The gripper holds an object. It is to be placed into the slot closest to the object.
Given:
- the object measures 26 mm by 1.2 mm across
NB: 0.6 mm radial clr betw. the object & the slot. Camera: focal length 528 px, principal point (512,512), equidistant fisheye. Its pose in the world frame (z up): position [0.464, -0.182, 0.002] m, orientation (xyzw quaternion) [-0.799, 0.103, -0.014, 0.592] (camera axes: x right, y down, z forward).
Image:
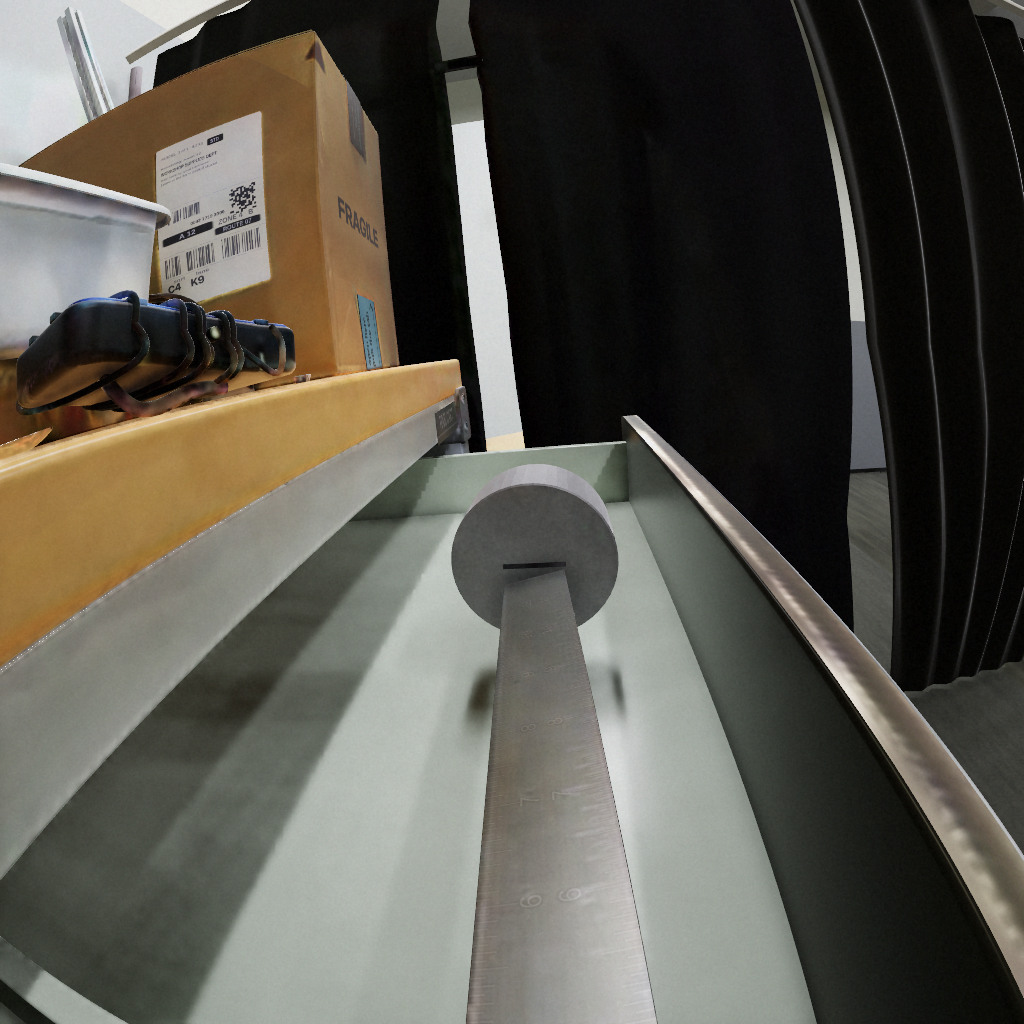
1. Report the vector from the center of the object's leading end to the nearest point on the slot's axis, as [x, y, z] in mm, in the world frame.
[-0.3, 0.1, 2.1]
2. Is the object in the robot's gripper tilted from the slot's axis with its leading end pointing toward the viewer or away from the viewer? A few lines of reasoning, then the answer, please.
If it were straight, the object would be seen about 25° from end-on
It's seen about 21° from end-on
Its back end leans 25 - 21 = 4° toward the viewer, so its leading end points away from the viewer
So: away
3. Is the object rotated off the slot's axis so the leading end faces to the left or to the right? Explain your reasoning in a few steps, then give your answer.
Leading end at (534,578)
50 mm back along its center line: (537,631)
If it were straight, that would be at (526,641)
The difference has a component of 9.8 px to the right
At about 3.04 px/mm, that's 9.8 / 3.04 = 3.2 mm
Its back end leans asin(3.2 / 50) = 4° that way, so its leading end points to the left
So: left
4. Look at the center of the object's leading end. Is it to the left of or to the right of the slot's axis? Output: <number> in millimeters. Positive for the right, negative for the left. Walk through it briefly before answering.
Leading end at (534,578), slot at (534,565)
Gap along the axis ≈ 8.7 mm
Pushed straight in, it lands at (535,569)
Its miss has a component of 1.7 px to the right
Scale that way ≈ 2.32 px/mm
Offset = 1.7 / 2.32 = 0.7 mm
So: 0.7
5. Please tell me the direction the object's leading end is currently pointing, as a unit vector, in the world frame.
[0.19, 0.98, -0.07]
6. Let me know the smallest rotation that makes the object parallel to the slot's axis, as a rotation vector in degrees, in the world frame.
[4, -1, -5]
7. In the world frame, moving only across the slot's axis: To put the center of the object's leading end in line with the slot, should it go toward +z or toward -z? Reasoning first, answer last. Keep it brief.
Move to the right ≈ -0.7 mm, along [0.94, -0.26, -0.20]
Move away from the viewer ≈ -2.0 mm, along [-0.19, 0.05, -0.98]
z: -0.7 × -0.2 + -2.0 × -0.98 = 2.1 mm
So: +z
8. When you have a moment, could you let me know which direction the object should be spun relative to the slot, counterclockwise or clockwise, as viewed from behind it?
Clockwise
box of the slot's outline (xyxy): [502, 561, 565, 569]
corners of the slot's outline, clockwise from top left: (502,564), (565,561), (565,566), (503,569)
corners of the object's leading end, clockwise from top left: (503,584), (564,569), (564,571), (504,587)
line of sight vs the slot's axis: 24°
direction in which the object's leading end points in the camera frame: [0.02, -0.23, 0.97]
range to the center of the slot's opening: 22.7 cm
